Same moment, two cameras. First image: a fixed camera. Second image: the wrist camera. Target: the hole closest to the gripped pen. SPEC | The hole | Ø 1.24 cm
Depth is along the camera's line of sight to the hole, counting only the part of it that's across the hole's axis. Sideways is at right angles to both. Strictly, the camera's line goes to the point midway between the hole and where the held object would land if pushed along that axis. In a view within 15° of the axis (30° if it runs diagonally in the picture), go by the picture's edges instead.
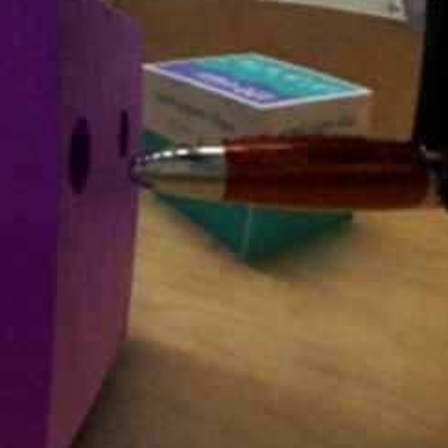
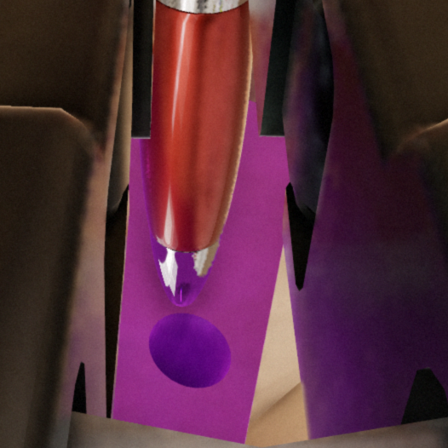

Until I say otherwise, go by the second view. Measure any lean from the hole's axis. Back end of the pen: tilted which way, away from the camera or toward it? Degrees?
Toward the camera, 5.3°
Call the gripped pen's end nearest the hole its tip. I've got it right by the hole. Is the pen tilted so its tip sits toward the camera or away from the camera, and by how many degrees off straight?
Tip away from the camera, 5.3°
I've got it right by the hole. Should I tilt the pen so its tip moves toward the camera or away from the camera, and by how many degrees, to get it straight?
Tip toward the camera, 5.3°
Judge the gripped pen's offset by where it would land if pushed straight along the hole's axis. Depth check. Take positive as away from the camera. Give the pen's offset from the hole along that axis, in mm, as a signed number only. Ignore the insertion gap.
+1.7
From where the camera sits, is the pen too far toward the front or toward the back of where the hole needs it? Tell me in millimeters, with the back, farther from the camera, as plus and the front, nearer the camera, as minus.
+1.7 mm
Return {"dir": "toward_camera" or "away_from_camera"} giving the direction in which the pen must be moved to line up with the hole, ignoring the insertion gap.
{"dir": "toward_camera"}
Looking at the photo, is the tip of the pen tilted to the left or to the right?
To the right.
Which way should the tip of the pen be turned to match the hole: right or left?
Left
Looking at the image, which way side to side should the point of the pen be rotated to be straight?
Left
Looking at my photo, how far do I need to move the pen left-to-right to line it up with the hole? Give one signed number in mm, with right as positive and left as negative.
+4.3 mm
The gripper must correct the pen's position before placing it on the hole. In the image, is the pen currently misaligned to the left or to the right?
To the left
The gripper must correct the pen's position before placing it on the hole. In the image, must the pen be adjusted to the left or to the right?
To the right
